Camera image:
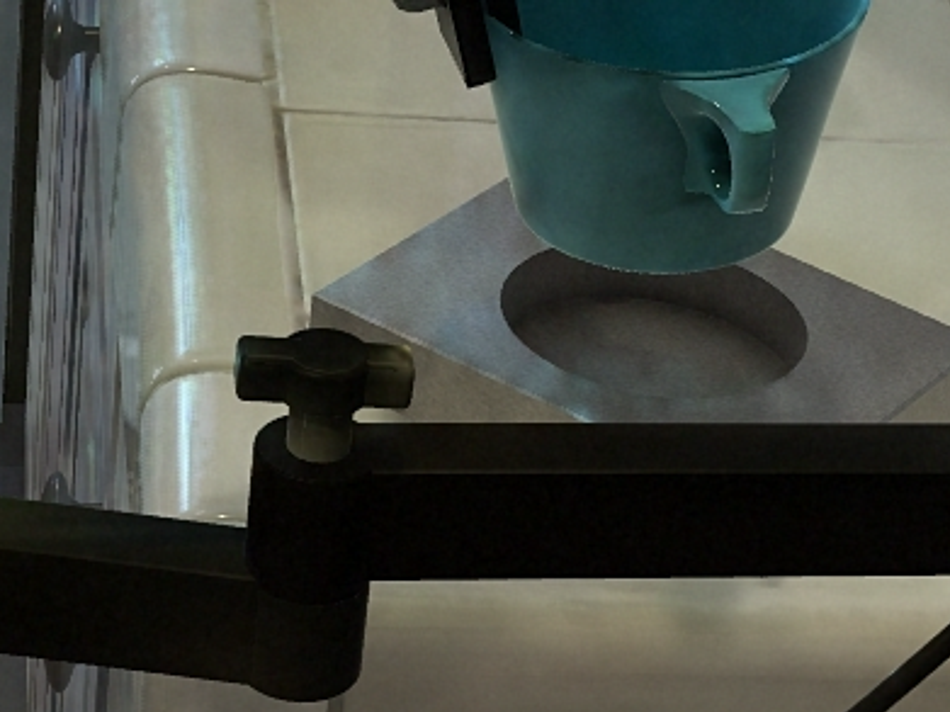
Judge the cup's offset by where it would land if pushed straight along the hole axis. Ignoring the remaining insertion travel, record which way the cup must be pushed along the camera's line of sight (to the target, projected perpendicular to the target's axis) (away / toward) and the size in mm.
Away, 12 mm

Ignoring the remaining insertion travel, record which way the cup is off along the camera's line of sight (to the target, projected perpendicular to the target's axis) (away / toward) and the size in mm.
Toward, 12 mm

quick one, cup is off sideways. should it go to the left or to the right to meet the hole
to the right

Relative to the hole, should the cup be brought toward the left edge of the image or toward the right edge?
It should be brought toward the right edge.

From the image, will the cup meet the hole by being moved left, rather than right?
No

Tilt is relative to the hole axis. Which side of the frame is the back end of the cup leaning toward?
Left

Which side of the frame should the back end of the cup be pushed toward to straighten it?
Right

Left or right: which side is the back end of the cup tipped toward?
Left
